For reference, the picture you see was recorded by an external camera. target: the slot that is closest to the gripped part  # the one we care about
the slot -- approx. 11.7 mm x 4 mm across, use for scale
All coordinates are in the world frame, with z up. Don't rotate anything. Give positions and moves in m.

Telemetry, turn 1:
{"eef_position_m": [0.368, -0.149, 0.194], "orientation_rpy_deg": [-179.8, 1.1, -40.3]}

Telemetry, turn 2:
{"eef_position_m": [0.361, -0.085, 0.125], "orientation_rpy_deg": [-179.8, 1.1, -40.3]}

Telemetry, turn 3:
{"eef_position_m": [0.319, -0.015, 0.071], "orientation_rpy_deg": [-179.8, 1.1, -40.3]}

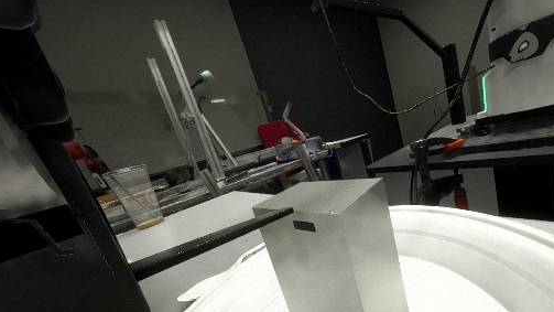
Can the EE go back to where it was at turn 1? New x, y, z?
[0.368, -0.149, 0.194]
